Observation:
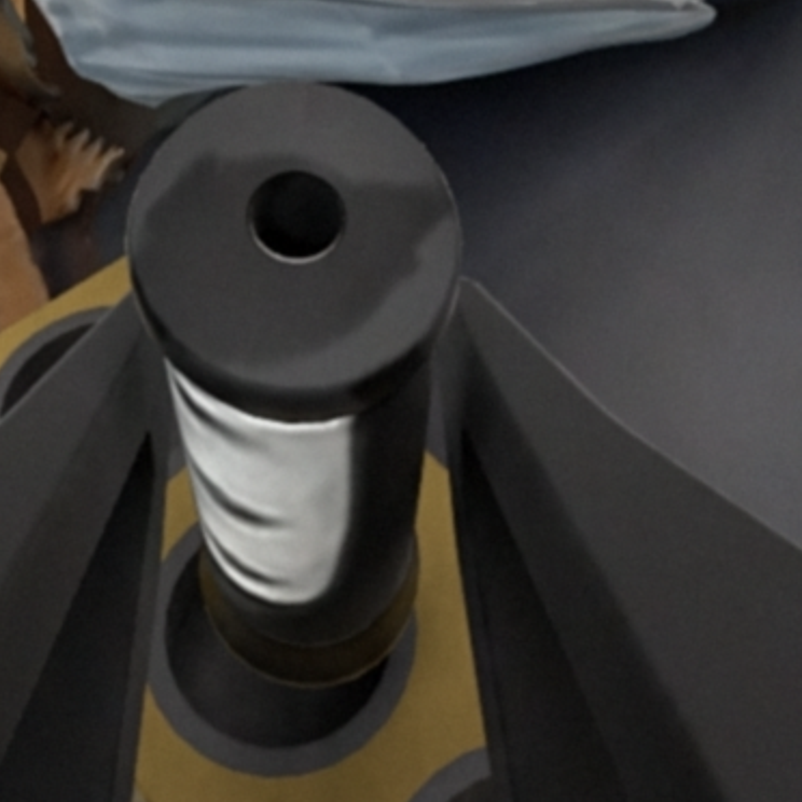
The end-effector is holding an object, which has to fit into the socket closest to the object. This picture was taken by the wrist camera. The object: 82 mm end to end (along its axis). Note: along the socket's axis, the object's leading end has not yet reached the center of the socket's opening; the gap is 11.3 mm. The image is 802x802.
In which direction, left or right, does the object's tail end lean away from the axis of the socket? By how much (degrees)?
0°

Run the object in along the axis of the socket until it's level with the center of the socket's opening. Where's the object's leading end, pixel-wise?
(310, 606)

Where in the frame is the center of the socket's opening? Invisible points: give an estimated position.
(279, 617)

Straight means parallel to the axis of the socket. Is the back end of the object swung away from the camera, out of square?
No

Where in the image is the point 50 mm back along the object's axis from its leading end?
(304, 401)

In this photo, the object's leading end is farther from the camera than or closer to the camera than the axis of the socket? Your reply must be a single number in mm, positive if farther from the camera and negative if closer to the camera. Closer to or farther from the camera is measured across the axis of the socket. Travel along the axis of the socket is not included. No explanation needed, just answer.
1

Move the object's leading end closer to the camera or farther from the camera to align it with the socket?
closer

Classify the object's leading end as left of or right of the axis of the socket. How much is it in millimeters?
right, 4 mm

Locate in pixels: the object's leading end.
(309, 567)
